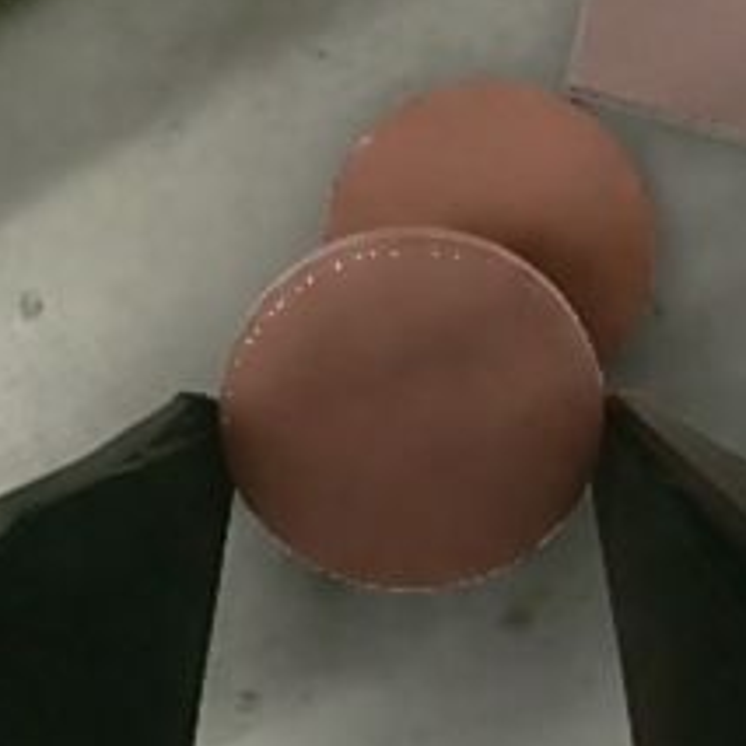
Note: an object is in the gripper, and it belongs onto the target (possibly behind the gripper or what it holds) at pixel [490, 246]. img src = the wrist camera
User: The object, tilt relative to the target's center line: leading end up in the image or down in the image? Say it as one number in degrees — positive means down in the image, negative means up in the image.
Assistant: -13.1

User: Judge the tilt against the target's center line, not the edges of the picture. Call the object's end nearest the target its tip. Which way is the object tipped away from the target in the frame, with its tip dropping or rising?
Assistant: rising

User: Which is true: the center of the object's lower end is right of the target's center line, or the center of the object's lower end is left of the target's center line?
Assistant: left

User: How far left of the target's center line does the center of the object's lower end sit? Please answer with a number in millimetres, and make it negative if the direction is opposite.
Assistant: 13.3

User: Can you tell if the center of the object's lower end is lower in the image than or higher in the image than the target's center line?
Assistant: lower
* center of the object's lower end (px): (411, 409)
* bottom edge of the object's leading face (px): (409, 567)
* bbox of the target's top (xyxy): [320, 78, 655, 415]
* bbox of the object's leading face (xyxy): [225, 227, 595, 566]
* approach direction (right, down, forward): [0.04, -0.02, 1.00]

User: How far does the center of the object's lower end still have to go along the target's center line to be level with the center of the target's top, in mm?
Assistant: Unclear from nearly end-on: roughly 14 to 31 mm. A side view would help.
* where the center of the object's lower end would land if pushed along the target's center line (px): (411, 391)
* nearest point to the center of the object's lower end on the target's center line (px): (500, 247)
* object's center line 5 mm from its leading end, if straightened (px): (411, 415)
